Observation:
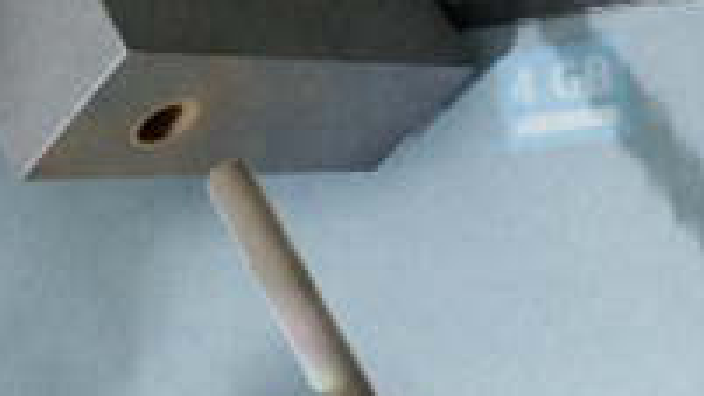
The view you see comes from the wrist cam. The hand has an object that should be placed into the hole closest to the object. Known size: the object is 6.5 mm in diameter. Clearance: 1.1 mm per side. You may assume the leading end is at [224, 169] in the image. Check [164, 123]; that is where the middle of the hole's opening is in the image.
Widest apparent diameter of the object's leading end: 49 px
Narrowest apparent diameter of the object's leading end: 21 px
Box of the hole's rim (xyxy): [136, 103, 193, 142]
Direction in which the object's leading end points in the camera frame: [-0.43, -0.70, 0.56]
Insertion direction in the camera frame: [-0.44, -0.71, 0.55]
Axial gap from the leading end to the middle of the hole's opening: 11 mm
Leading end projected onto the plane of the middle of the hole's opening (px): [187, 102]
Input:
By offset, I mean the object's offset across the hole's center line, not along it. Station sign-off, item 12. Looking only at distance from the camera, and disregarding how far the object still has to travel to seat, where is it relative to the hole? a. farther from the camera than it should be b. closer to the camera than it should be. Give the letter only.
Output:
b
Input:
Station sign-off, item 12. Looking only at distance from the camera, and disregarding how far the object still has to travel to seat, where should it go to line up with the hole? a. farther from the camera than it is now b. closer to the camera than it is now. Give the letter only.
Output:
a
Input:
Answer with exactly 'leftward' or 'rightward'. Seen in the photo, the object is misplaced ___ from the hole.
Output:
rightward
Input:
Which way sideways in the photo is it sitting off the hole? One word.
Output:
right
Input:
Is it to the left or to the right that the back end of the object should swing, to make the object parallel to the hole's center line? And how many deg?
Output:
Right, 1 deg
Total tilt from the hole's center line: 1 deg
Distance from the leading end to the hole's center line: 5 mm
